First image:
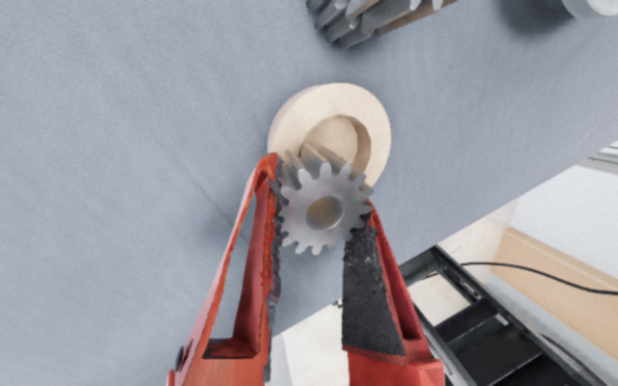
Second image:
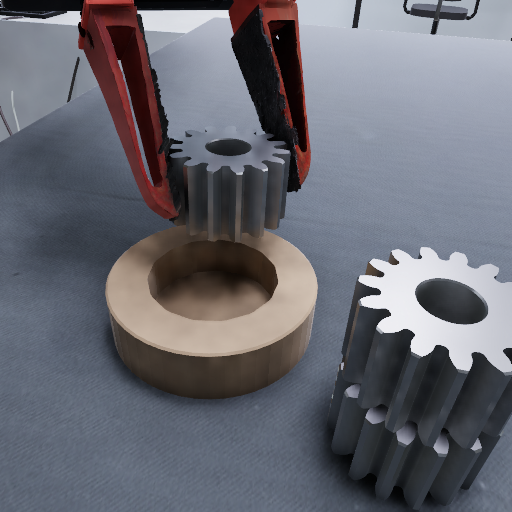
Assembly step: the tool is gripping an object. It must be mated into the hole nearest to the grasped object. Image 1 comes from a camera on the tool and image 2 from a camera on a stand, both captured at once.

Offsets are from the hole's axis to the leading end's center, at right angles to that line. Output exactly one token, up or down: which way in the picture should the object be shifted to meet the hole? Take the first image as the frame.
up
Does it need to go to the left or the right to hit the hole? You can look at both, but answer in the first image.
right
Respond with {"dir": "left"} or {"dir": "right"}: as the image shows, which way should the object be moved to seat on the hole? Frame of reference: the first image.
{"dir": "right"}
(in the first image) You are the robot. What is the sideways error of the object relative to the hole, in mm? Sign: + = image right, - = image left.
-21.2 mm
